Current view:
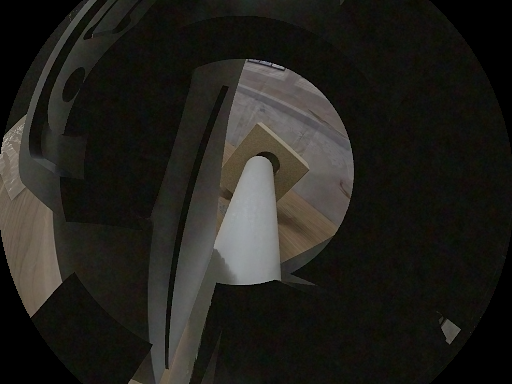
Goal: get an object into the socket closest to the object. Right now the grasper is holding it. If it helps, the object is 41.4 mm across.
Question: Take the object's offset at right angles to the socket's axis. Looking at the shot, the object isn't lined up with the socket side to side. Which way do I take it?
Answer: Right
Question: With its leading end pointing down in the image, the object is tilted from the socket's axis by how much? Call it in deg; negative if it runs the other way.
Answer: -1.5
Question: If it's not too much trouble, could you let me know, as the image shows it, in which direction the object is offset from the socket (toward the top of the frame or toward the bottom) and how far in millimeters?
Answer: Toward the bottom of the frame, 4 mm
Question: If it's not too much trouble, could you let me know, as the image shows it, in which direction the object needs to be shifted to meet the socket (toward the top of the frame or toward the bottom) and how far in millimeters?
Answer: Toward the top of the frame, 4 mm
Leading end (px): (258, 169)
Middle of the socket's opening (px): (265, 165)
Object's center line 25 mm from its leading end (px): (257, 174)
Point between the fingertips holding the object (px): (240, 266)
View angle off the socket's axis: 16.7°
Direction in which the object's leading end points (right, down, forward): [0.06, -0.42, 0.91]
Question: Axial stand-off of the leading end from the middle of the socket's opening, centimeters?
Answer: Unclear from this far: roughly 0 to 2.8 cm. A closer look would settle it.
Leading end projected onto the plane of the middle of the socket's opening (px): (259, 167)
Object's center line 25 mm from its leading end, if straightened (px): (255, 174)
